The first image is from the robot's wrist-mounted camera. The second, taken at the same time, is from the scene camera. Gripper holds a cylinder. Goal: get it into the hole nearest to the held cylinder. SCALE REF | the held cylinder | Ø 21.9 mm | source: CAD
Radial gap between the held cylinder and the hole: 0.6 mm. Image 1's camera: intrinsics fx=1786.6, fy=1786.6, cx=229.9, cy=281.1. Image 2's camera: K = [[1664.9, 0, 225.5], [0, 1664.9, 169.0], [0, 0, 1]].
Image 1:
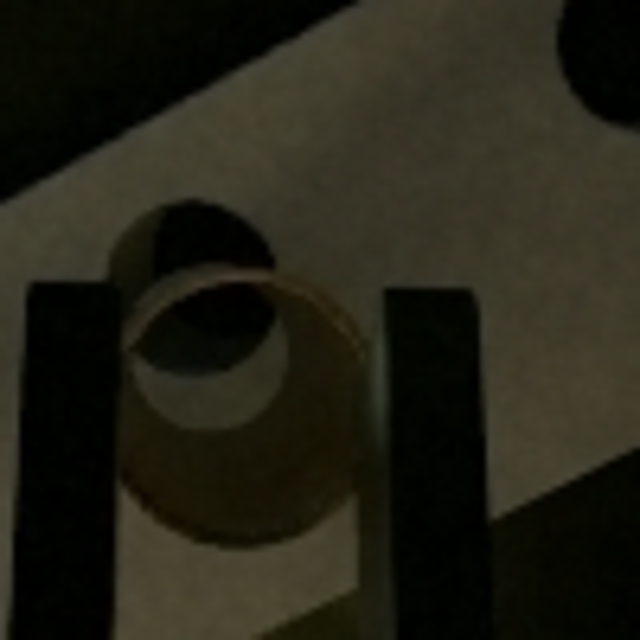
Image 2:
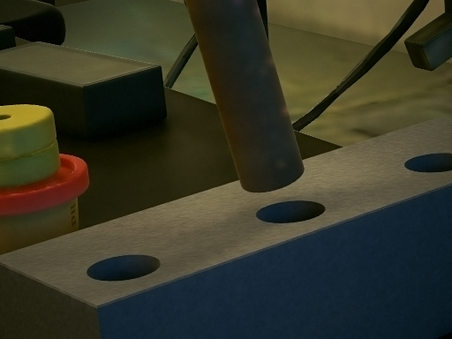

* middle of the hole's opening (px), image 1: (191, 289)
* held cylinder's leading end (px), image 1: (209, 352)
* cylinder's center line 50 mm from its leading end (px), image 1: (224, 378)
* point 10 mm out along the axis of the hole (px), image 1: (178, 299)
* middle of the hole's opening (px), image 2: (290, 211)
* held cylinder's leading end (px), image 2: (272, 177)
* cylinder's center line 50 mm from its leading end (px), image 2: (232, 41)
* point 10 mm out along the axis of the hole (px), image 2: (287, 183)
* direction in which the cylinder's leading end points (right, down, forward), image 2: [0.27, 0.88, 0.40]
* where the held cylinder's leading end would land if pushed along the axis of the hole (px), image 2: (275, 207)
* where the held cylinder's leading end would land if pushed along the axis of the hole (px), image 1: (221, 339)

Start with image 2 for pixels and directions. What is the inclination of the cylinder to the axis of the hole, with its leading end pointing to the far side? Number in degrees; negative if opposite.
8

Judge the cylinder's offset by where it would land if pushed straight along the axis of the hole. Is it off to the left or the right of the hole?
left

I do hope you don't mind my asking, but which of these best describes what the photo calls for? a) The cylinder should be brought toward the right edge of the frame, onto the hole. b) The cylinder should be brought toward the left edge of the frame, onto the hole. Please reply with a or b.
a

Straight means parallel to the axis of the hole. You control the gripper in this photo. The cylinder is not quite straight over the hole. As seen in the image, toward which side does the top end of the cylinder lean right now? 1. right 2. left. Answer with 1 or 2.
2

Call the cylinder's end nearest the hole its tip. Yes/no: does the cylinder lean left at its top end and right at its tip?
yes

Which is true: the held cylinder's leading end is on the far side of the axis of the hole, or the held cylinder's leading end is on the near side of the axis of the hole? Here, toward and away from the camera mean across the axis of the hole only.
far side
